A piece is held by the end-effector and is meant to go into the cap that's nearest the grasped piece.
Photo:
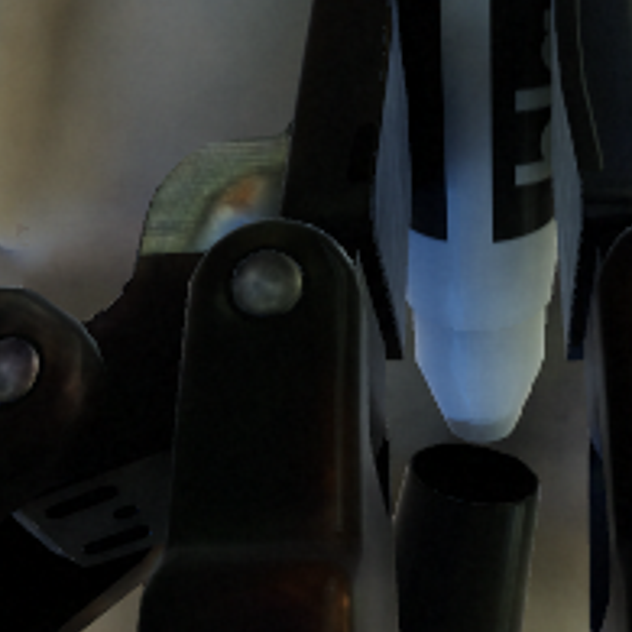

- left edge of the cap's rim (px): [413, 460]

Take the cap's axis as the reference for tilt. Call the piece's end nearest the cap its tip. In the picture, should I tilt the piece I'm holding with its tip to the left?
Yes

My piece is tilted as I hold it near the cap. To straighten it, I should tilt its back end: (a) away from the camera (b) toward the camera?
a
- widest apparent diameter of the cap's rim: 125 px
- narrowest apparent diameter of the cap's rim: 56 px
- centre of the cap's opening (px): [474, 472]
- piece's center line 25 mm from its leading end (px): [477, 234]
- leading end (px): [481, 420]
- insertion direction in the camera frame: [-0.19, 0.95, 0.26]
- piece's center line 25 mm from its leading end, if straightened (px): [521, 216]
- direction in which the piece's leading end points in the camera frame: [-0.01, 0.87, 0.50]
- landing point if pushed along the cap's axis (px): [473, 462]
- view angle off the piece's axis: 51°
